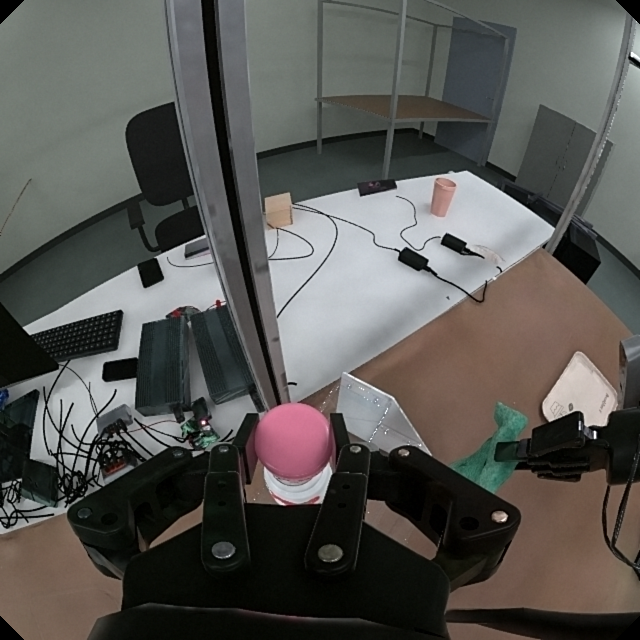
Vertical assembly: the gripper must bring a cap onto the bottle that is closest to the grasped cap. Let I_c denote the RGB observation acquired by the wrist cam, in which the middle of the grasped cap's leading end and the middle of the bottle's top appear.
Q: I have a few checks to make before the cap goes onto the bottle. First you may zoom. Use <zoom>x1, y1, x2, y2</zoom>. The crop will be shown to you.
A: <zoom>240, 400, 360, 520</zoom>
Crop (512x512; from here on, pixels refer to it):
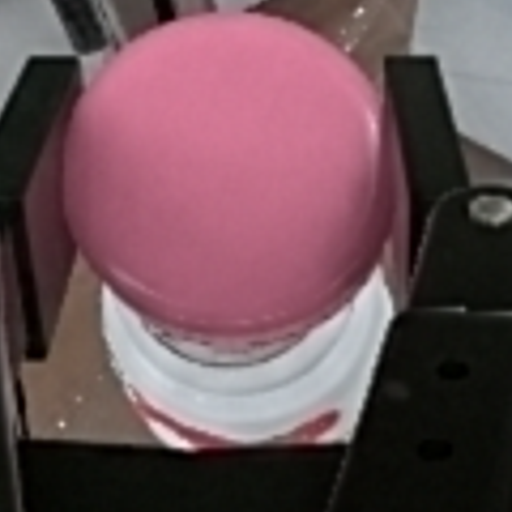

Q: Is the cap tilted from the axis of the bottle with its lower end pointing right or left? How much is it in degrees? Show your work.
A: Lower end at (235, 194)
10 mm back along its center line: (230, 176)
If it were straight, that would be at (229, 173)
The difference has a component of 0.8 px right
At about 8.41 px/mm, that's 0.8 / 8.41 = 0.1 mm
Its back end leans asin(0.1 / 10) = 1° that way, so its lower end points left
Answer: Left, 1°

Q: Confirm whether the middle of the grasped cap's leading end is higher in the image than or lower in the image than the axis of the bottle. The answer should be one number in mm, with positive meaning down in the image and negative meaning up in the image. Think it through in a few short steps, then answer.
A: Lower end at (235, 194), bottle at (222, 249)
Gap along the axis ≈ 42.5 mm
Pushed straight on, it lands at (254, 260)
Its miss has a component of 9.6 px down in the image
Scale that way ≈ 6.05 px/mm
Offset = 9.6 / 6.05 = 1.6 mm
Answer: 1.6
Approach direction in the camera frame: [-0.01, 0.62, 0.78]
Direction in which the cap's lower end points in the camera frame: [-0.02, 0.59, 0.81]
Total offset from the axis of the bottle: 5.2 mm
